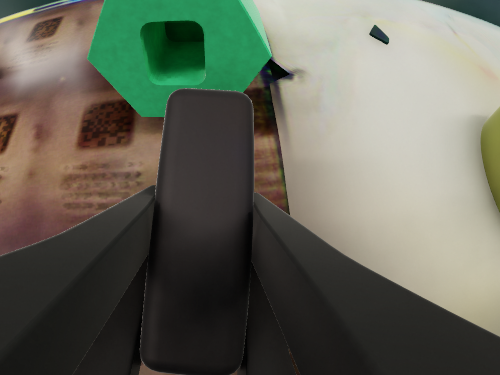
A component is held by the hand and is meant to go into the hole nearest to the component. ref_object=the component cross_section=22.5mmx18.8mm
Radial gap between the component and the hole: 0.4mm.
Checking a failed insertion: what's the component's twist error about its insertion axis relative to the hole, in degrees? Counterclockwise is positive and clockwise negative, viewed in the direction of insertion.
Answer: -4°
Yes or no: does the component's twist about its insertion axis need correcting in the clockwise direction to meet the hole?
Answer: No
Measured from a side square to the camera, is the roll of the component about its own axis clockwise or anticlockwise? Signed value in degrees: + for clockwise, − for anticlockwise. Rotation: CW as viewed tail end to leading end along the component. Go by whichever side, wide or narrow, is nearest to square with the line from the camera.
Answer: 0
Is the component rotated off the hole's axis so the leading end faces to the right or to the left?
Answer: left
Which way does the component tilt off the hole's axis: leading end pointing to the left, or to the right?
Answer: left
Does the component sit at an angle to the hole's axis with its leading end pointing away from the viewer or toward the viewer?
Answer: toward
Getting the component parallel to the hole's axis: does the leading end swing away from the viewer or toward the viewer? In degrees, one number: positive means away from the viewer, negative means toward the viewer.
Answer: +20
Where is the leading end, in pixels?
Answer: (209, 108)
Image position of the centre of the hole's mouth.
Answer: (173, 55)
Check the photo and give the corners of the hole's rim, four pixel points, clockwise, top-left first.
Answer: (137, 22), (203, 20), (206, 85), (149, 85)
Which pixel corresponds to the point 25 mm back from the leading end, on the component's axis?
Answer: (203, 212)
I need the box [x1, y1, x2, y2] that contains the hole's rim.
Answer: [137, 20, 206, 85]
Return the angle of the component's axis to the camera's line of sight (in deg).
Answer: 60
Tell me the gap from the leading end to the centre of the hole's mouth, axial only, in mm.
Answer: 25.0
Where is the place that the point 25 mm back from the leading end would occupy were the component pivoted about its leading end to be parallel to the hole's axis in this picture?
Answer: (200, 195)
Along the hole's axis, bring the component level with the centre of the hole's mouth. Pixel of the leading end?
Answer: (214, 58)
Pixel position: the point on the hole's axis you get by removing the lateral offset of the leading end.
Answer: (157, 103)
